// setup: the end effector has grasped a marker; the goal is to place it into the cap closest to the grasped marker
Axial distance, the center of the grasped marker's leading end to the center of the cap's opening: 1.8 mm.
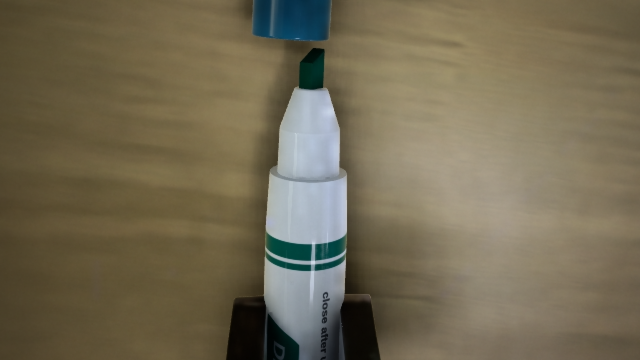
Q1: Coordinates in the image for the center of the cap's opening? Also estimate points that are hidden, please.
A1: [290, 37]

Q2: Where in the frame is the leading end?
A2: [314, 48]

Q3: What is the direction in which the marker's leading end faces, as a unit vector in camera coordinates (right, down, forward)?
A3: [0.04, -0.96, -0.28]

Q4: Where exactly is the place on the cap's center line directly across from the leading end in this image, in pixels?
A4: [290, 47]

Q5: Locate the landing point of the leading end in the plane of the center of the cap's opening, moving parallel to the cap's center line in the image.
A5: [315, 38]

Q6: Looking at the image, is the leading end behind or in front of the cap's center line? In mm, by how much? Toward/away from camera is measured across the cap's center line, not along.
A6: Hard to tell from this view: somewhere between 1 mm in front and 13 mm behind. A closer look or another angle would help.

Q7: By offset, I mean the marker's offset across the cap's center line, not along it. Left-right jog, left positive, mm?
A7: 5 mm

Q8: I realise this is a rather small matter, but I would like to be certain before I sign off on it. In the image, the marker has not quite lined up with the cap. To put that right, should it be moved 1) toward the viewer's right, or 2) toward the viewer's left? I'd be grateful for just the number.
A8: 2

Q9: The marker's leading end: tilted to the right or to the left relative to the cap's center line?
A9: Left

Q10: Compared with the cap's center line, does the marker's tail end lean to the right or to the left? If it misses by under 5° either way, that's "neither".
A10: neither
